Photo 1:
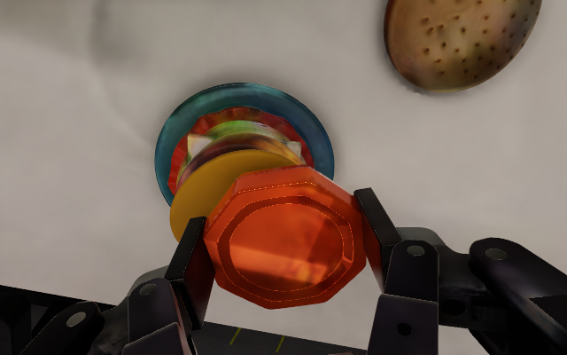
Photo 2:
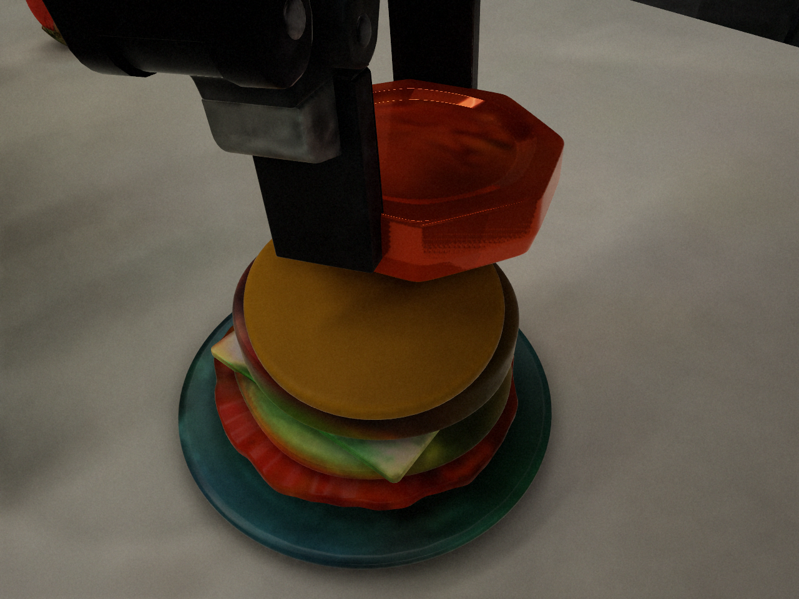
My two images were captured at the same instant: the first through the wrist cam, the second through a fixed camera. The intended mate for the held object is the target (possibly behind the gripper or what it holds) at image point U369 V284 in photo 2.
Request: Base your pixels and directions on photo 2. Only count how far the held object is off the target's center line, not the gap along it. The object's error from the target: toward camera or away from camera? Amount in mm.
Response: Away from camera, 18 mm.

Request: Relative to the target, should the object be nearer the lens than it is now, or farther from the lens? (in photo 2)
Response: Nearer

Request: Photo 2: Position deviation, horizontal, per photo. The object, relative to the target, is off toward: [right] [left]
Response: Right

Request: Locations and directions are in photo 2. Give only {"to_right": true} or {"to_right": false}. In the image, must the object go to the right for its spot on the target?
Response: {"to_right": false}
